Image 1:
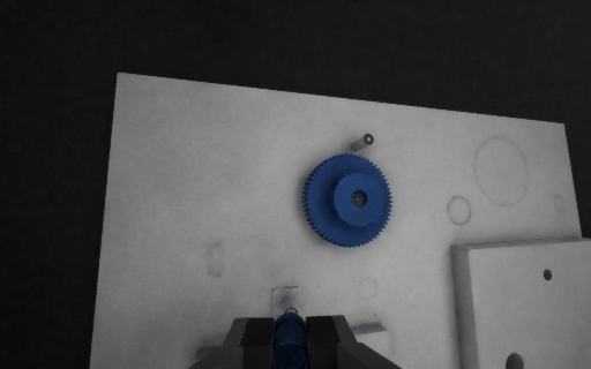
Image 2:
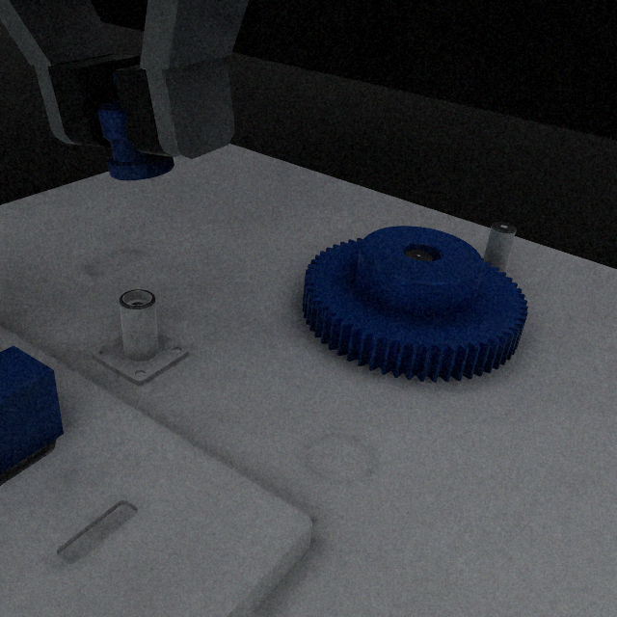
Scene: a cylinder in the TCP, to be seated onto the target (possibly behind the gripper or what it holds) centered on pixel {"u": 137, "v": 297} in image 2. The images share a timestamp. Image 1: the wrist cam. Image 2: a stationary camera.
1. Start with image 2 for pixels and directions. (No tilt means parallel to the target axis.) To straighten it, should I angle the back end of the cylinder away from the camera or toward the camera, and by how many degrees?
Toward the camera, 5.8 degrees

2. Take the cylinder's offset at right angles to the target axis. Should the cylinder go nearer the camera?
Yes

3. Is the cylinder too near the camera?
No

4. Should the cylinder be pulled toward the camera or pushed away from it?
pulled

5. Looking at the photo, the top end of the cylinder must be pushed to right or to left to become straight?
right

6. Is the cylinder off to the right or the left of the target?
It's off to the right.

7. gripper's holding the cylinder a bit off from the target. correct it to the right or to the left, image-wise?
to the left

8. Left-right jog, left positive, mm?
2.9 mm
